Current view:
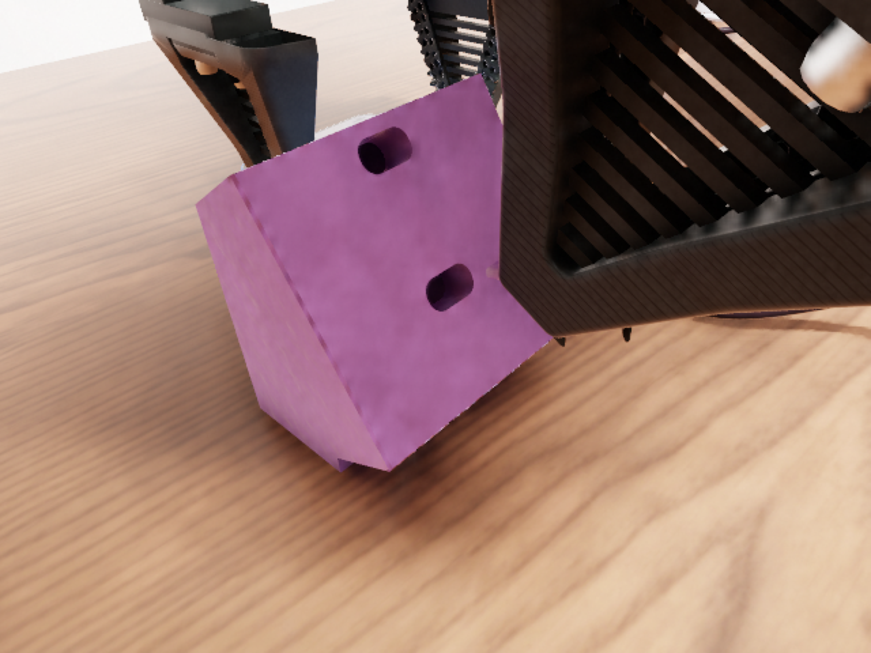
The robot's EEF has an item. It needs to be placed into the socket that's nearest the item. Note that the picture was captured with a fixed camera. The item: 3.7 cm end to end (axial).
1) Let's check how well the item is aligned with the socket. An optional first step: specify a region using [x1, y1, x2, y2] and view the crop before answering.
[380, 220, 540, 380]
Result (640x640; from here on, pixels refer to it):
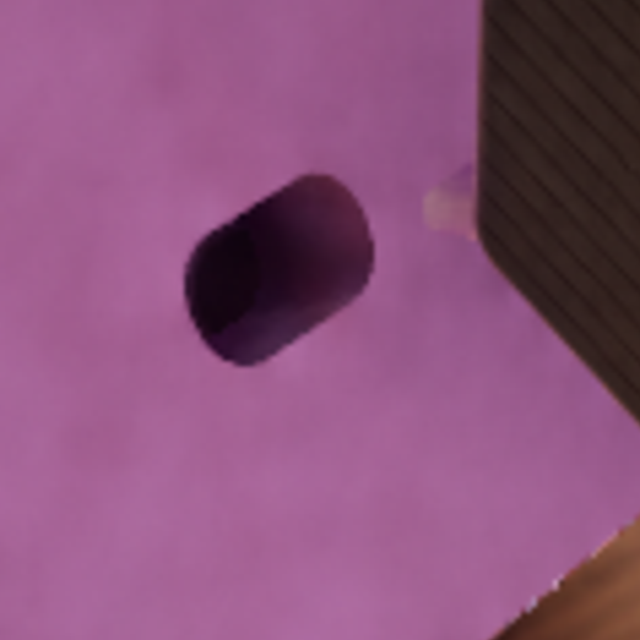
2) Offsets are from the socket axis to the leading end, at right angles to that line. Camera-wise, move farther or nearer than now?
Nearer
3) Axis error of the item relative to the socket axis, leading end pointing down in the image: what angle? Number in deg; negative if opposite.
-14
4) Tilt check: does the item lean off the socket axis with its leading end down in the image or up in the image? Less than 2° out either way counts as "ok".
up
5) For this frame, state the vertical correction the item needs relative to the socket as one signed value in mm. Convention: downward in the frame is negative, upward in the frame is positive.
-2.4 mm
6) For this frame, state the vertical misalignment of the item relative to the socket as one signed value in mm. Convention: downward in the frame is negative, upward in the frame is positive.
+2.4 mm
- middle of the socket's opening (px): (281, 268)
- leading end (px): (478, 180)
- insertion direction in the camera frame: [-0.57, 0.06, 0.82]
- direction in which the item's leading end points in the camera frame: [-0.66, -0.17, 0.73]
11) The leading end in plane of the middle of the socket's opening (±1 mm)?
no
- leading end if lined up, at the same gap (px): (467, 234)
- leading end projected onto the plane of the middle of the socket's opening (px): (292, 219)
